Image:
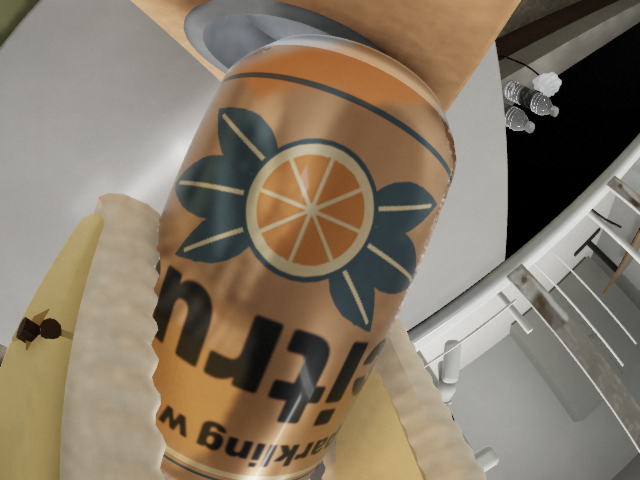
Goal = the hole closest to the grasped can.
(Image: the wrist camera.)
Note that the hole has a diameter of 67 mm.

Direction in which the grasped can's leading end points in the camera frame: [0.39, -0.92, -0.02]
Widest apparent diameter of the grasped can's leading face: 196 px
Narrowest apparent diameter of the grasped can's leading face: 85 px
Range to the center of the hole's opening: 10.8 cm
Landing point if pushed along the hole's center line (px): [359, 79]
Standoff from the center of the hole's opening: 5 mm
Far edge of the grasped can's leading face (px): [334, 120]

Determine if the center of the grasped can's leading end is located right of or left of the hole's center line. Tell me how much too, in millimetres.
Right, 17 mm

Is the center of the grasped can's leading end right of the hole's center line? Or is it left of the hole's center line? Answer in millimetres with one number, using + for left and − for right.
-17
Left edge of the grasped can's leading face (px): [264, 56]
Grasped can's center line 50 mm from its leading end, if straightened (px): [287, 263]
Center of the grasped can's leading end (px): [353, 94]
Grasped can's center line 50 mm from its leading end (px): [280, 262]
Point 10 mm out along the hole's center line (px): [286, 101]

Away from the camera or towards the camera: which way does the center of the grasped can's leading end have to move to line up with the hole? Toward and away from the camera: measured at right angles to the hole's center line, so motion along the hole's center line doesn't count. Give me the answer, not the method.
Away

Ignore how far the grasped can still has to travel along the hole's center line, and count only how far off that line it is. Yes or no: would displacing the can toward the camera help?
No

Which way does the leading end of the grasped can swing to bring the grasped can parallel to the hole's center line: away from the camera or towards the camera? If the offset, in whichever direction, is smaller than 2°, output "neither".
Towards

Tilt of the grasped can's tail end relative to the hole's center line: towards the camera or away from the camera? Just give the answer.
Towards
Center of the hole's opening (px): [298, 74]
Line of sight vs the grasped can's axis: 65°
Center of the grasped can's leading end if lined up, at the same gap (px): [292, 87]
